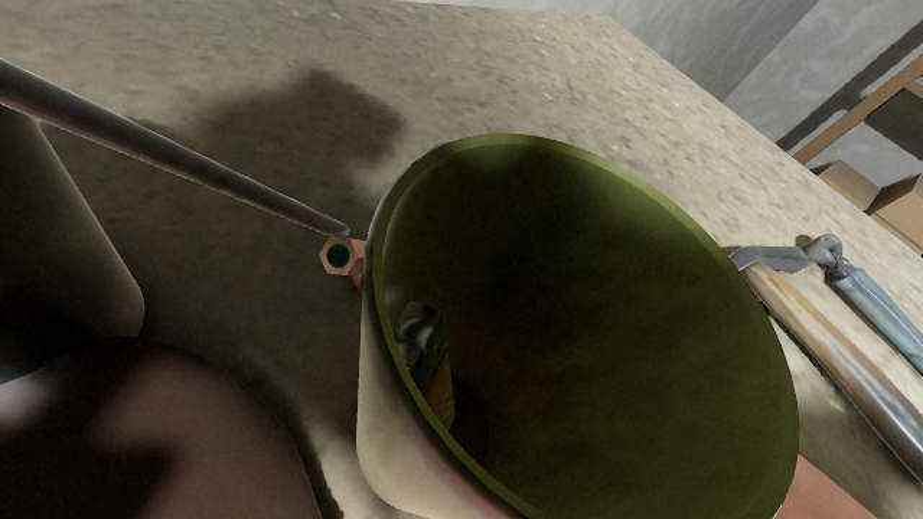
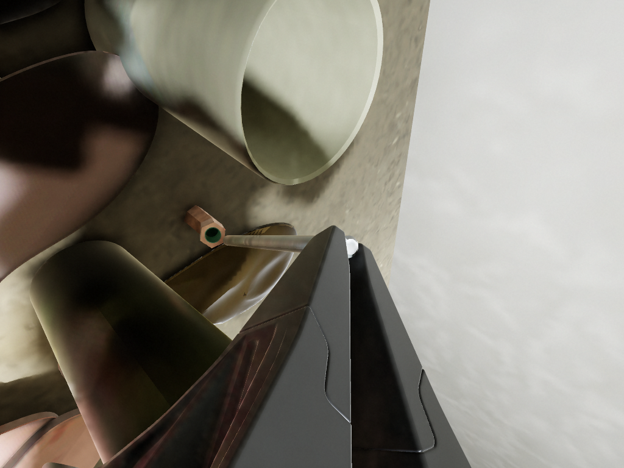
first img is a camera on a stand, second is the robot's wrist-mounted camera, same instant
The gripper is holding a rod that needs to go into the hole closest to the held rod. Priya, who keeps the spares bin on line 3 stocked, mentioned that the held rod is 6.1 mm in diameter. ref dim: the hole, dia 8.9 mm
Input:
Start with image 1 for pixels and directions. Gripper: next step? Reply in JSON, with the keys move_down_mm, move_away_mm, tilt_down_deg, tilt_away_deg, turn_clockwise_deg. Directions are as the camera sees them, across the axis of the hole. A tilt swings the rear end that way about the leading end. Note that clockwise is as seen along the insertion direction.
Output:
{"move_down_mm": 9.0, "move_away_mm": 1.9, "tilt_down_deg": 8, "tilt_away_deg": -8, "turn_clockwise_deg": 0}
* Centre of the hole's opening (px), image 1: (338, 255)
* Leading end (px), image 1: (343, 232)
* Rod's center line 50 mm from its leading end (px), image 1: (230, 182)
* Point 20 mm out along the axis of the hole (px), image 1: (309, 254)
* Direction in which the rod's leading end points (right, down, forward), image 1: [0.26, 0.18, 0.95]
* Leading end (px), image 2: (227, 240)
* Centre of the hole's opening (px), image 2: (212, 235)
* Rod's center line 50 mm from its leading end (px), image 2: (252, 241)
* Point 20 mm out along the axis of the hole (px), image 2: (214, 239)
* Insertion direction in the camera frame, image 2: [-0.31, -0.12, 0.94]
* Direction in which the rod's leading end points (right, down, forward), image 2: [-0.45, 0.00, 0.89]
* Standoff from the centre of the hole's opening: 1.9 mm
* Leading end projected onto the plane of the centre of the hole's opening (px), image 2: (227, 240)
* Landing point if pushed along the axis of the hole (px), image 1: (345, 233)
